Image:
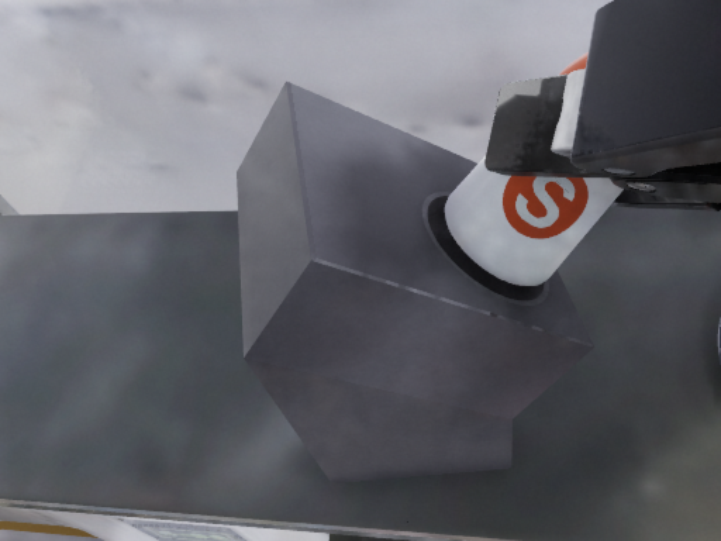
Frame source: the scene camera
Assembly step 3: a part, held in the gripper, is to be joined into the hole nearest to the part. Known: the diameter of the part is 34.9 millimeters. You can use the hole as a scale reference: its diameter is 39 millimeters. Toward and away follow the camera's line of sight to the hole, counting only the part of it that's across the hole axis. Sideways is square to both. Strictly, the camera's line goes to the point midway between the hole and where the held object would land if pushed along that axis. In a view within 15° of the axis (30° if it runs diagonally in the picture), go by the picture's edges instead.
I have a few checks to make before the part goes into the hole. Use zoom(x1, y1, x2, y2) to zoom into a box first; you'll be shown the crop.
zoom(380, 120, 580, 320)
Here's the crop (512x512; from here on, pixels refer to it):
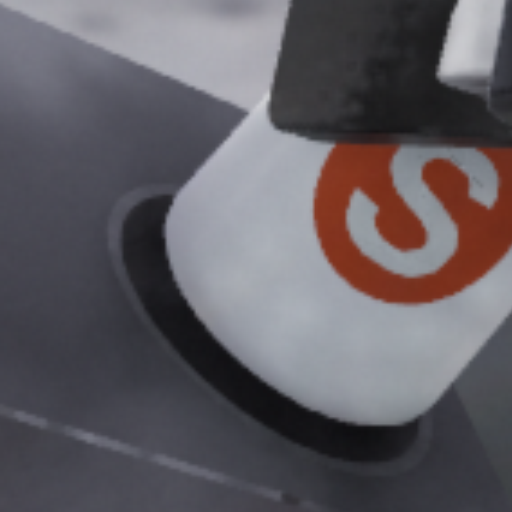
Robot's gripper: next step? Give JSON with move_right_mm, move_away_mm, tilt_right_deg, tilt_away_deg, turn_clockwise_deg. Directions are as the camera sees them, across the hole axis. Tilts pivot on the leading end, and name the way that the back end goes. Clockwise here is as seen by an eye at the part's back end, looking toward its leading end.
{"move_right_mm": -0.8, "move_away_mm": -1.6, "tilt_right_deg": 0, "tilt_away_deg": 0, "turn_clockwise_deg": 0}
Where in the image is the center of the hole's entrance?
[273, 322]
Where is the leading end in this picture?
[286, 318]
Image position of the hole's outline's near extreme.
[214, 388]
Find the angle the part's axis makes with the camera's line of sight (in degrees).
65°
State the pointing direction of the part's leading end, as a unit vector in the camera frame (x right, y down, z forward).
[-0.50, 0.67, 0.55]
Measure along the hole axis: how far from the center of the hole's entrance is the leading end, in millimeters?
0.6 mm
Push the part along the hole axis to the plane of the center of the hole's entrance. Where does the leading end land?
[283, 322]
